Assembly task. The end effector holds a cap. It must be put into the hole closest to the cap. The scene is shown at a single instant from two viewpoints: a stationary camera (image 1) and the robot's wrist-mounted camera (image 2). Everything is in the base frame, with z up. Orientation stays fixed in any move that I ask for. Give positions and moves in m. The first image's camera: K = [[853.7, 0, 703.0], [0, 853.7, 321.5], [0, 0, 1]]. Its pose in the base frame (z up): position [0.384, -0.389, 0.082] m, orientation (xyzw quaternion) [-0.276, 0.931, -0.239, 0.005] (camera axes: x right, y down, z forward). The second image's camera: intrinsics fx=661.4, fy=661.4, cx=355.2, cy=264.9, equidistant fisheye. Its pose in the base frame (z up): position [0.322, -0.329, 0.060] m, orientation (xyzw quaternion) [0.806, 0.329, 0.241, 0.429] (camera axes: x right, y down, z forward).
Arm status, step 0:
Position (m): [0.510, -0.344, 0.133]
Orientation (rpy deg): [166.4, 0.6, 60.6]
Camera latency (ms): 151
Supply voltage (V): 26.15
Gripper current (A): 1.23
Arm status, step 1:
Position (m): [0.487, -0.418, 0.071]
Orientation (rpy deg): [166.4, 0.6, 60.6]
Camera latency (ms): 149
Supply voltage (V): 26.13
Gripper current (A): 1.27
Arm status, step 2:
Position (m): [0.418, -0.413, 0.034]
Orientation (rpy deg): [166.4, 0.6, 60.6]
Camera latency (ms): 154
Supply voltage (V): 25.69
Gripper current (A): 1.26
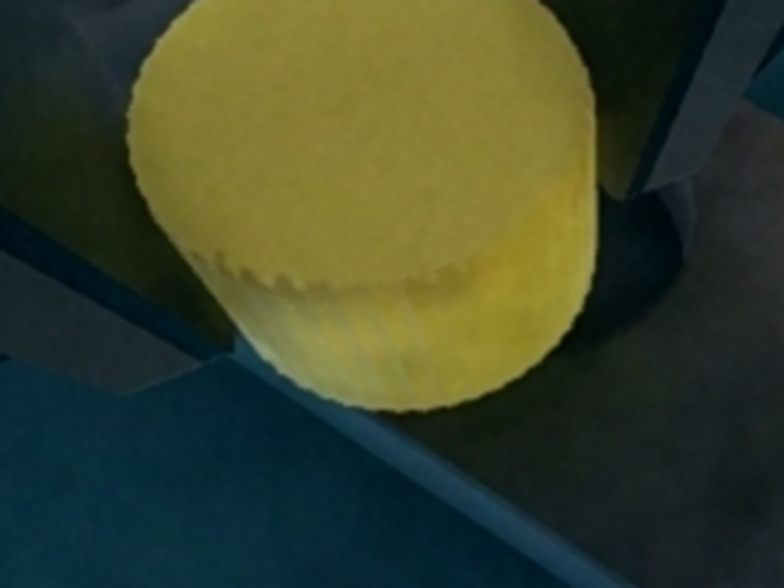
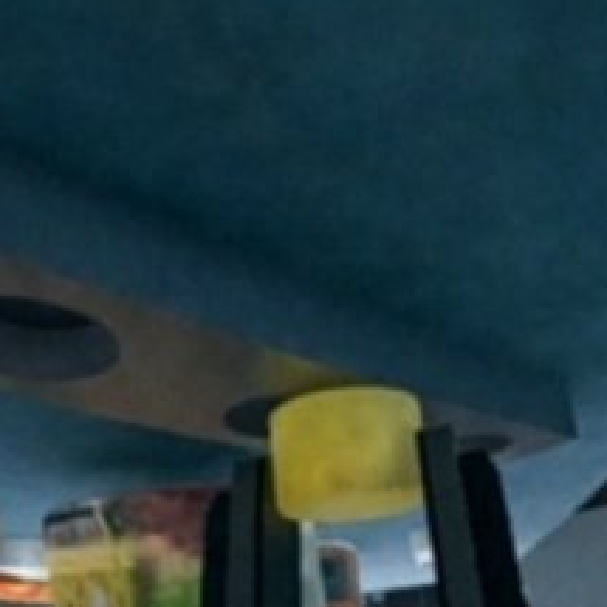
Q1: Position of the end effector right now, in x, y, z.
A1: [0.418, -0.413, 0.034]
